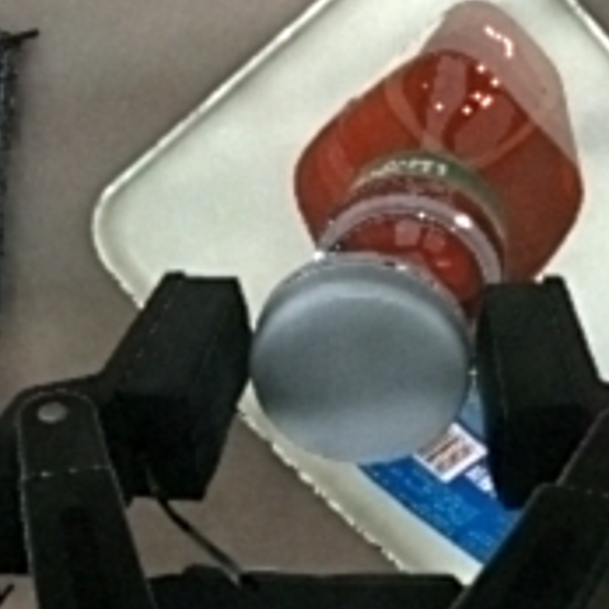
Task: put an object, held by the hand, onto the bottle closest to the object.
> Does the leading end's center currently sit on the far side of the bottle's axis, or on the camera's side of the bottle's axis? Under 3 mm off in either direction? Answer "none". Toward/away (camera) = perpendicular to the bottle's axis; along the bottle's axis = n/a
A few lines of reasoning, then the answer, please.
Leading end at (362, 349), bottle at (395, 311)
Gap along the axis ≈ 15.2 mm
Pushed straight on, it lands at (376, 315)
Its miss has a component of 10.4 px away from the camera
Scale that way ≈ 4.41 px/mm
Offset = 10.4 / 4.41 = 2.4 mm
Answer: none
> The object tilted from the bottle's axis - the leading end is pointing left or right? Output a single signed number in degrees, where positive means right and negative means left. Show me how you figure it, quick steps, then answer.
Leading end at (362, 349)
10 mm back along its center line: (359, 376)
If it were straight, that would be at (352, 374)
The difference has a component of 7.0 px right
At about 5.75 px/mm, that's 7.0 / 5.75 = 1.2 mm
Its tail end leans asin(1.2 / 10) = 7° that way, so its leading end points left
Answer: -7
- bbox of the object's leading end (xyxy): [254, 251, 471, 435]
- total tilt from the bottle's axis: 7°
